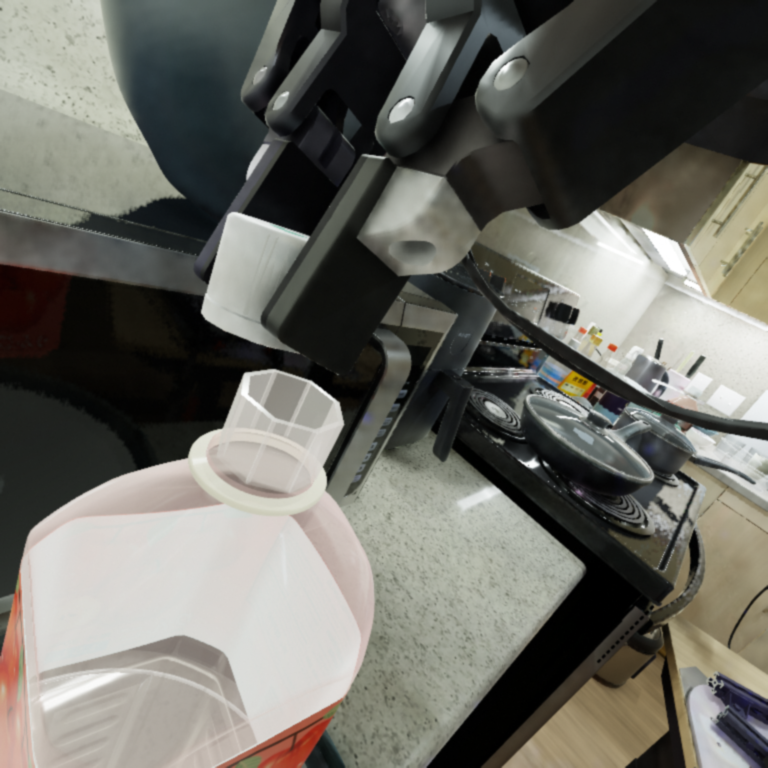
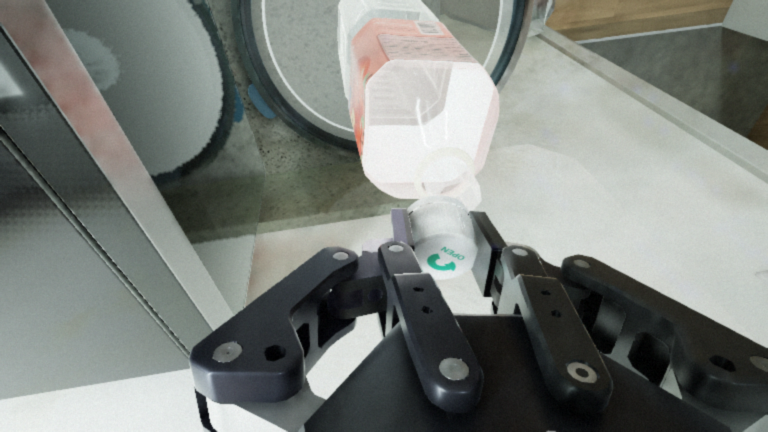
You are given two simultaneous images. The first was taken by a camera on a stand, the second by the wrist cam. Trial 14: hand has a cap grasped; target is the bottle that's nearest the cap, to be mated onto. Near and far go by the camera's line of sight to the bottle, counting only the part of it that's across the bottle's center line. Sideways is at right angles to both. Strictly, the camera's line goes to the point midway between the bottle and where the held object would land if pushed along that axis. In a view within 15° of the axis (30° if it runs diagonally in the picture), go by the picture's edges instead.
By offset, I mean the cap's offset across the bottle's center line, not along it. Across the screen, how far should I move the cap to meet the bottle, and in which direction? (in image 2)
12.8 mm to the right
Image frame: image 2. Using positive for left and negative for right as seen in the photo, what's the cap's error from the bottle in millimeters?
+12.8 mm
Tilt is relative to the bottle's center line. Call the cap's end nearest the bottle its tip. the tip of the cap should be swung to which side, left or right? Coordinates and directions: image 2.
left
